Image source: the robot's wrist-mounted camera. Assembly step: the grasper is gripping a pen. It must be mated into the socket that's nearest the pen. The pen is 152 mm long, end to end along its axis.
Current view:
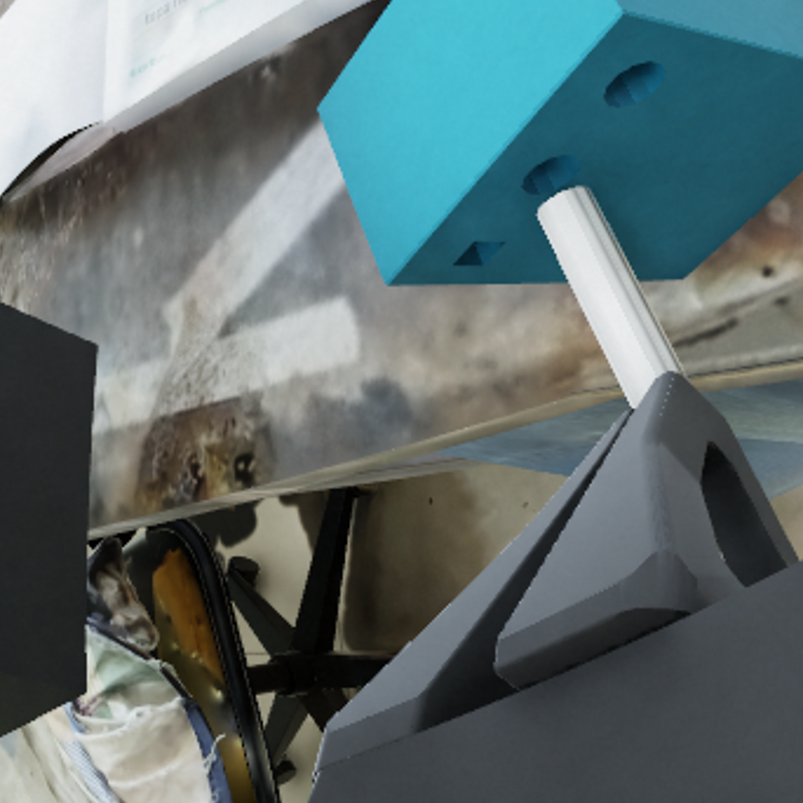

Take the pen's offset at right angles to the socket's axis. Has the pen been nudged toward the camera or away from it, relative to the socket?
Away from it

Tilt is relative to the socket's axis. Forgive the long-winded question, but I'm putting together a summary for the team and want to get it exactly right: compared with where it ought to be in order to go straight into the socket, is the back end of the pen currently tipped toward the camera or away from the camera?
Away

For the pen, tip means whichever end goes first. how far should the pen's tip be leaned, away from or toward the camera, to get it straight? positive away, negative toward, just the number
+5°
